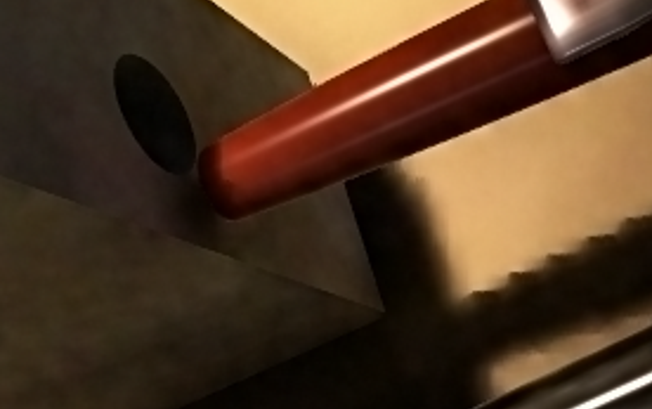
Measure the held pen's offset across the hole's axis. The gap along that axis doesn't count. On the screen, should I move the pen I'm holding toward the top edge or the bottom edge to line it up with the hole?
top

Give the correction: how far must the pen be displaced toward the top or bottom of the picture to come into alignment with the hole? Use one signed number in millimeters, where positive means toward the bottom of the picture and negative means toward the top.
-8.8 mm

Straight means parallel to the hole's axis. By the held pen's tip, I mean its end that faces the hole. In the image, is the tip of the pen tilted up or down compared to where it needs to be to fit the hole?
up

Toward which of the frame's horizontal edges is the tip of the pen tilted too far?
Toward the top edge

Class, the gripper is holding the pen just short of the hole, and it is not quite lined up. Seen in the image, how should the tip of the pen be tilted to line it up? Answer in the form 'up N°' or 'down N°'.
down 2.2°

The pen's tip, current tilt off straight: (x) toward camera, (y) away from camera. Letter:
x

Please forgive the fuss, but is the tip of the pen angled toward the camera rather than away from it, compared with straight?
Yes
